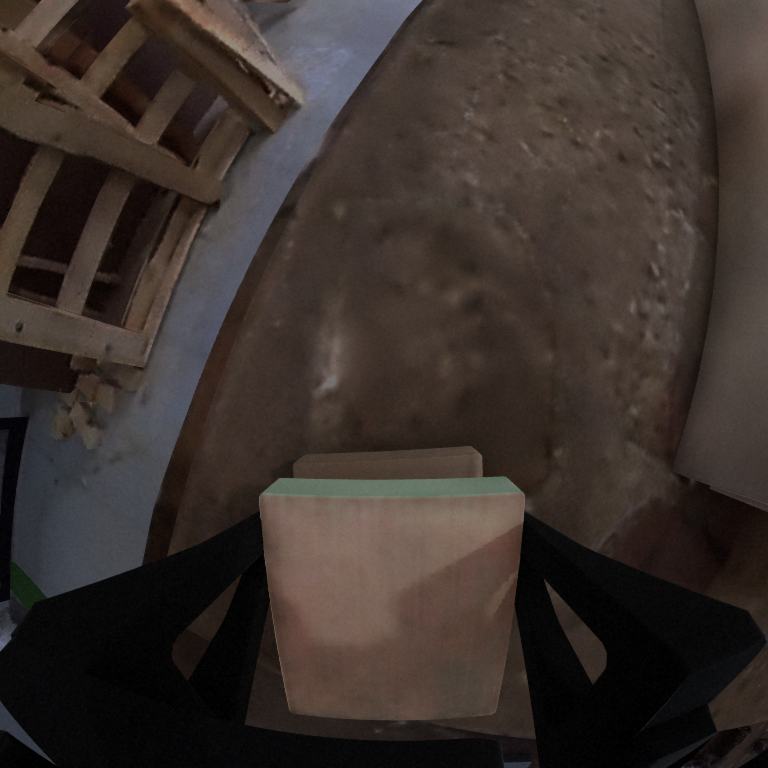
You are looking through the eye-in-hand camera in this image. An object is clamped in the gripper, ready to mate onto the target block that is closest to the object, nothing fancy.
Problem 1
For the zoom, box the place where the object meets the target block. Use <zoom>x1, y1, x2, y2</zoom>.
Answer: <zoom>220, 310, 590, 680</zoom>
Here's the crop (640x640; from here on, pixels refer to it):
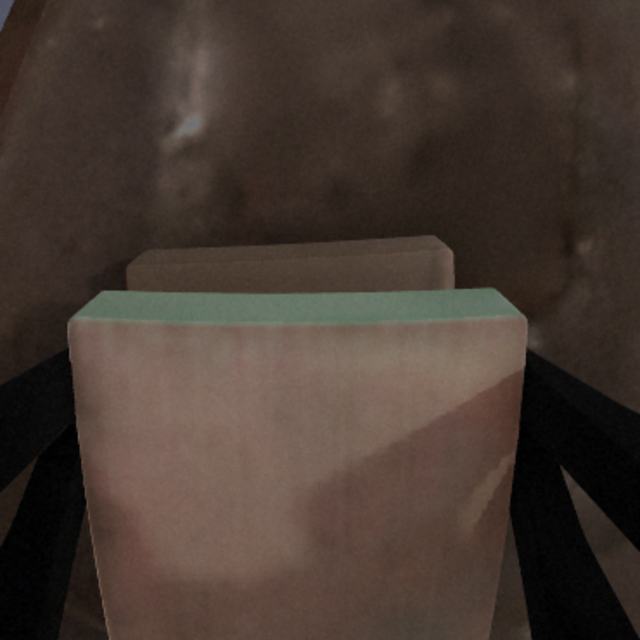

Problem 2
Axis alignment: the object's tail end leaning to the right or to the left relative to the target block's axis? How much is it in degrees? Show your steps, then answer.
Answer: Leading end at (299, 502)
10 mm back along its center line: (298, 532)
If it were straight, that would be at (298, 531)
The difference has a component of 0.1 px to the left
At about 5.78 px/mm, that's 0.1 / 5.78 = 0.0 mm
Its tail end leans asin(0.0 / 10) = 0° that way
So: 0°

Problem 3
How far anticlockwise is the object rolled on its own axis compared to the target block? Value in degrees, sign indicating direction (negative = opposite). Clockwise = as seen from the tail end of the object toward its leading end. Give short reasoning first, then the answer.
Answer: Across its leading end, its midline runs from (115, 494) to (483, 494)
Matched to the target block, that would run from (116, 501) to (484, 487)
So it's rolled about 3° clockwise
So: -3
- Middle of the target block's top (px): (298, 439)
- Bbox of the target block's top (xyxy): [122, 245, 455, 584]
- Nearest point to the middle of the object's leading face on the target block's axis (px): (296, 500)
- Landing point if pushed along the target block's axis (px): (300, 442)
